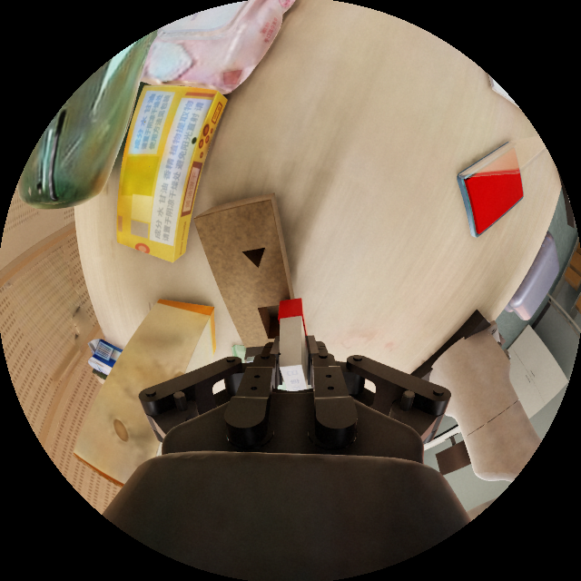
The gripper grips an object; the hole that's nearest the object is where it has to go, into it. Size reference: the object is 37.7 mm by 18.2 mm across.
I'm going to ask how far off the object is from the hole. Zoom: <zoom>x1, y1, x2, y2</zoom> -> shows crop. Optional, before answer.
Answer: <zoom>160, 240, 350, 430</zoom>
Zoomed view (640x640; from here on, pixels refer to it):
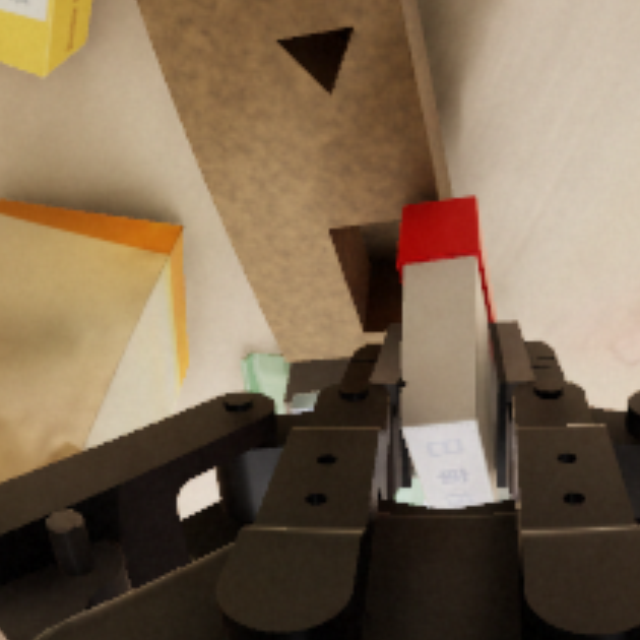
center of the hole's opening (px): (383, 281)
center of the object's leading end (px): (451, 261)
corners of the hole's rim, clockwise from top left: (327, 228), (406, 218), (432, 326), (363, 333)
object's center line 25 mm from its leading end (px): (452, 329)
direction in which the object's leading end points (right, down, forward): [0.01, -0.50, 0.86]
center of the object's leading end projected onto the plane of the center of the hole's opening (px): (451, 252)
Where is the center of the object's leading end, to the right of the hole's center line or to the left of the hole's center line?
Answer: right
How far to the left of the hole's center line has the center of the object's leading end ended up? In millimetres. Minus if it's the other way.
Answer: -17.6
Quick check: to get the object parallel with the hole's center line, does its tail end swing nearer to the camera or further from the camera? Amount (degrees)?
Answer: 4.1 deg further
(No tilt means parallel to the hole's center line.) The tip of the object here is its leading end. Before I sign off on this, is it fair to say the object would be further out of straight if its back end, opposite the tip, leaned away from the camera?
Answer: No
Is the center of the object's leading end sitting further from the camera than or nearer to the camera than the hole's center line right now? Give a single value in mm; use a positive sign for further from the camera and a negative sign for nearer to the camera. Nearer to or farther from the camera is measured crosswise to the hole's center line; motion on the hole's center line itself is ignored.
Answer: -11.1
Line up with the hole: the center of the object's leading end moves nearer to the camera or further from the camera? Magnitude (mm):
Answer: 11.1 mm further
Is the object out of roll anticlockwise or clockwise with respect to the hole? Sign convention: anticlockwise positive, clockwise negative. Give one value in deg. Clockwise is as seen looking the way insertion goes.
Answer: 0.7
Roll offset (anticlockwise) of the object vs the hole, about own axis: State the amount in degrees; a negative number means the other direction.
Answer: 0.7
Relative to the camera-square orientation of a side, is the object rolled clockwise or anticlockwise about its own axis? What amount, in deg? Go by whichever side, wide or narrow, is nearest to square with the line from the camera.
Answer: 8.8 deg anticlockwise
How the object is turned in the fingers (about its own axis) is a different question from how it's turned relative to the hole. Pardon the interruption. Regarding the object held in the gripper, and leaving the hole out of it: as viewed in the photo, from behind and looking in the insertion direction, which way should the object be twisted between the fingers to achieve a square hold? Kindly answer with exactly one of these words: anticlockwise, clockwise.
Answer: clockwise
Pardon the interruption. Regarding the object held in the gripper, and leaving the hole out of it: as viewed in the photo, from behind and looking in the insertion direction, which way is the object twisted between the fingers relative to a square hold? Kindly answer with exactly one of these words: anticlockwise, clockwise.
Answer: anticlockwise
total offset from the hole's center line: 20.8 mm
